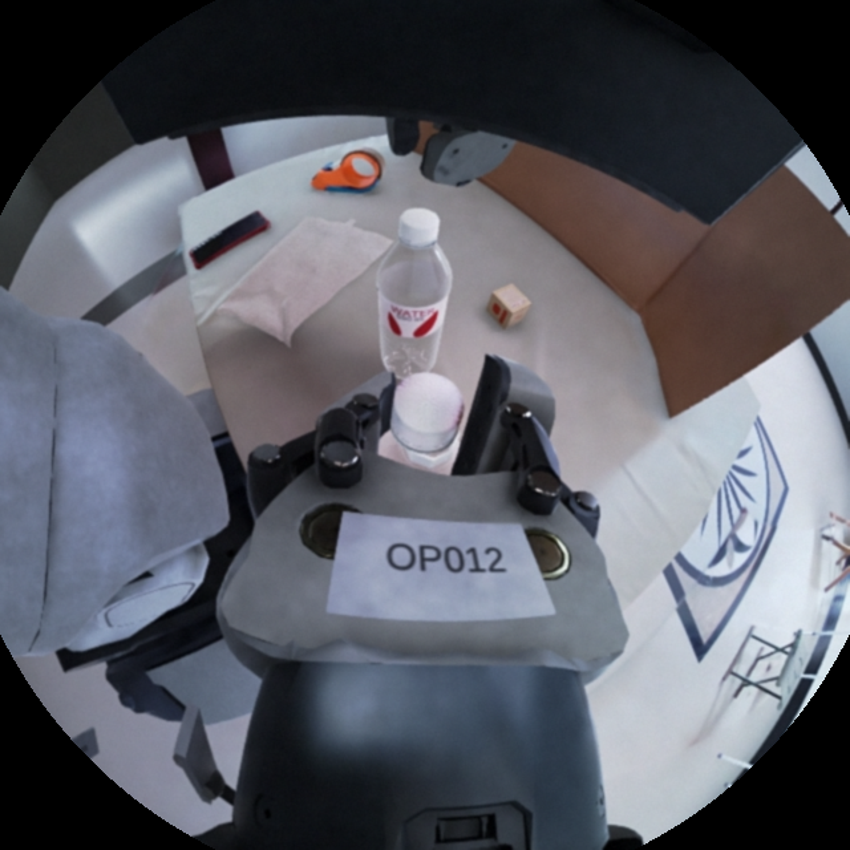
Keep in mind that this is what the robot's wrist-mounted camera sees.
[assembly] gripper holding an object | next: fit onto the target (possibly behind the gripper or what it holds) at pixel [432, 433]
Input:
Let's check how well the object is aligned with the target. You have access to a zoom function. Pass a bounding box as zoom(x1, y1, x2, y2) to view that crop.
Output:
zoom(340, 370, 490, 520)
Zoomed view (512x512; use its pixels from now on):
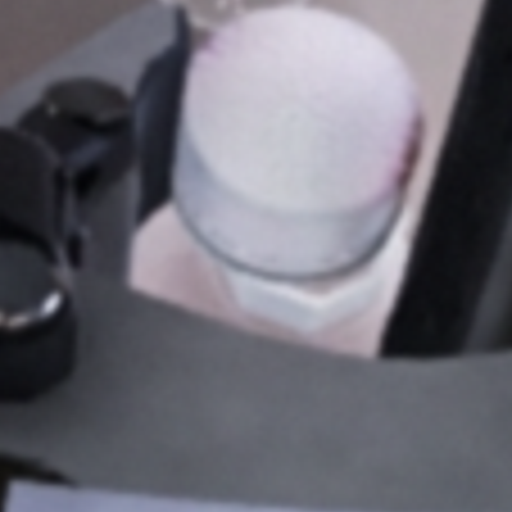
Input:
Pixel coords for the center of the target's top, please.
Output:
(314, 213)
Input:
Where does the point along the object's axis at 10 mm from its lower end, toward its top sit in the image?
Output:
(297, 140)
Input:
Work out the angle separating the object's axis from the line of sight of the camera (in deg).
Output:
29
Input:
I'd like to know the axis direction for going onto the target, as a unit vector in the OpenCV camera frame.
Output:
[-0.10, 0.34, 0.94]
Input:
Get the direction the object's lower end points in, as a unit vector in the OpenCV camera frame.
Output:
[-0.13, 0.46, 0.88]
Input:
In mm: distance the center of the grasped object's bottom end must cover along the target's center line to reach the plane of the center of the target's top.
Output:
3.7 mm
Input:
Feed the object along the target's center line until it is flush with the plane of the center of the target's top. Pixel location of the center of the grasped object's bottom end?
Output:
(285, 185)
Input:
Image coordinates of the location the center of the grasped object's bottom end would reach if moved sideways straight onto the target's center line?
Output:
(318, 204)
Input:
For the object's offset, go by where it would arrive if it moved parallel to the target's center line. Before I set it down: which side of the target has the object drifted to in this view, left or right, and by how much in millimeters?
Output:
Left, 5.3 millimeters
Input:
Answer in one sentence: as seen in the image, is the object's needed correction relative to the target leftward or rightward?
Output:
Its needed correction is rightward.
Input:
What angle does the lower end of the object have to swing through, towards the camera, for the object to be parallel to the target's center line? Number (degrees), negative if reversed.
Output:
-8
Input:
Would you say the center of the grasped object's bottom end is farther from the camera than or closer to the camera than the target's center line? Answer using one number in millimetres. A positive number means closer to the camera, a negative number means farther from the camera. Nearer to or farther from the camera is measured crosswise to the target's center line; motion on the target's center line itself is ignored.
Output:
-2.6
